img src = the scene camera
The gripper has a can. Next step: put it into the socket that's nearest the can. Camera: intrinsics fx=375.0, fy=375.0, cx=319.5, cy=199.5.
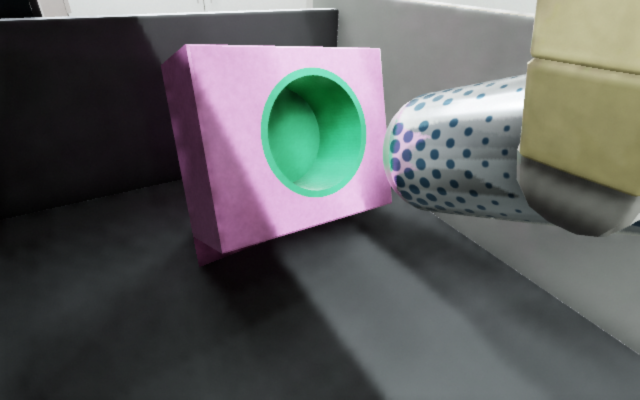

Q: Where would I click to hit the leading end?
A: (416, 153)
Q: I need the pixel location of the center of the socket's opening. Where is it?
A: (318, 133)
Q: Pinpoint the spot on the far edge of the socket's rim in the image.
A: (361, 133)
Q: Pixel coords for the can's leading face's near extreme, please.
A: (381, 155)
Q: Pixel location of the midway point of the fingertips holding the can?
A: (614, 190)
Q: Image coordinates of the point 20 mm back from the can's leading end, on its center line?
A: (452, 152)
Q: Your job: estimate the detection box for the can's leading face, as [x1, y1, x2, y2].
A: [381, 103, 446, 202]
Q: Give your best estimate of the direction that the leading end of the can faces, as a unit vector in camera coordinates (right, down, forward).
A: [-0.58, -0.07, 0.81]
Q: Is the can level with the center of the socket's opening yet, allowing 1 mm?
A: no
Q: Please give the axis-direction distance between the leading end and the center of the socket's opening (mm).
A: 33.1
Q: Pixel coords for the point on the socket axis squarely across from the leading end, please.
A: (363, 130)
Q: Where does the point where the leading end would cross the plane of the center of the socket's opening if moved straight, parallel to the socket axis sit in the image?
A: (368, 153)
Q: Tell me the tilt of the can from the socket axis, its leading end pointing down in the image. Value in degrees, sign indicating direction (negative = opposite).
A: 1
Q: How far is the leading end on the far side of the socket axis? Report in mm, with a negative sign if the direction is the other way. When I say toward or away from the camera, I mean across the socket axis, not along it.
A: 32.9
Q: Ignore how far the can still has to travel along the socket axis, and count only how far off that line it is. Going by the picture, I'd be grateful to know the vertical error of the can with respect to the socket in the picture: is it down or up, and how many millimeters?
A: Down, 11.1 mm
